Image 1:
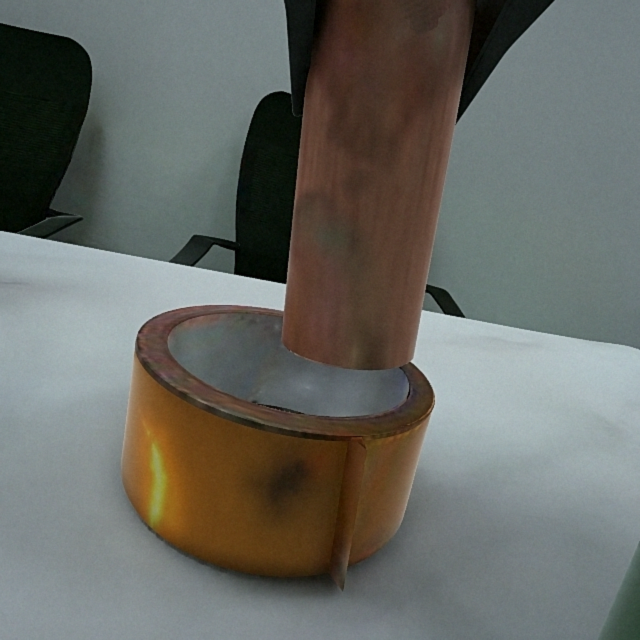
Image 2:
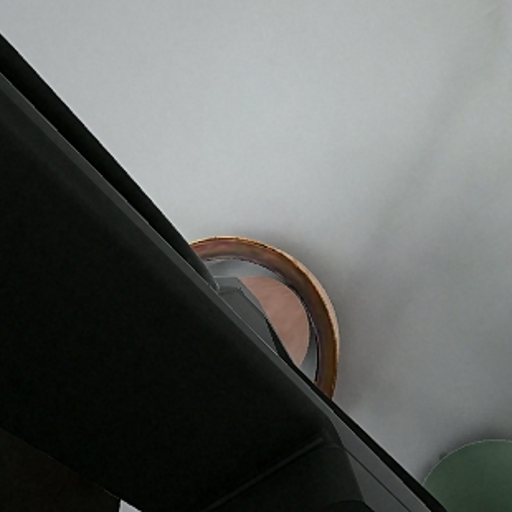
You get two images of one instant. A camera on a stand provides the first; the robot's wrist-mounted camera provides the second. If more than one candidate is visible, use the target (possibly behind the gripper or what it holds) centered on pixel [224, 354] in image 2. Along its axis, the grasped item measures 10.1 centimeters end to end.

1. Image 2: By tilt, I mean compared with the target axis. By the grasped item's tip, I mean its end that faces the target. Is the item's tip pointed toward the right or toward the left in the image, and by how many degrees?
Toward the right, 7°
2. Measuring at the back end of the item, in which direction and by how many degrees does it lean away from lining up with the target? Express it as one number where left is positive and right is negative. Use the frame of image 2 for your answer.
+7°
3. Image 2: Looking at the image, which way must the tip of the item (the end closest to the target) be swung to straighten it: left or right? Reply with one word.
left
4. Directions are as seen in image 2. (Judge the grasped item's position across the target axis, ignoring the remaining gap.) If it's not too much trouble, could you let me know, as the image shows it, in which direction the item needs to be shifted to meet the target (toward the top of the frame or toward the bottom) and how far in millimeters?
Toward the bottom of the frame, 10 mm
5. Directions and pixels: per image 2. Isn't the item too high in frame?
Yes
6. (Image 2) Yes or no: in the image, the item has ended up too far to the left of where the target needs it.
No
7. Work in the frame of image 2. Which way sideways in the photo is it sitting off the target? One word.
right
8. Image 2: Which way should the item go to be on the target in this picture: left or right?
left
